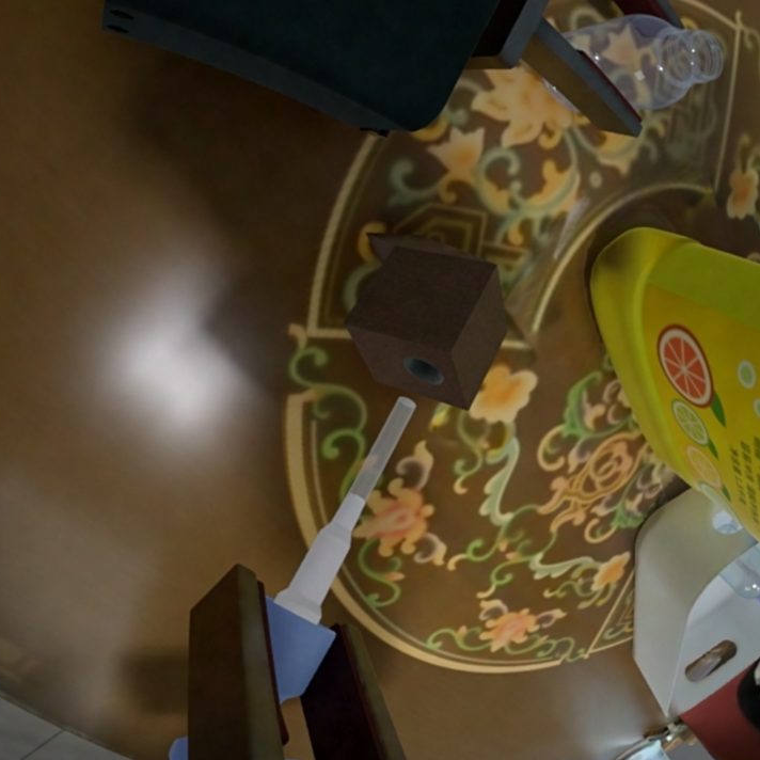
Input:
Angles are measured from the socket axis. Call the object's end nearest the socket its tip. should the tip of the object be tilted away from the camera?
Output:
no

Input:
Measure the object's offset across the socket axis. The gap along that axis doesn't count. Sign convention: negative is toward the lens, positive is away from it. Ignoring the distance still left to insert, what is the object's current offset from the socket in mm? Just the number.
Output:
-9.2
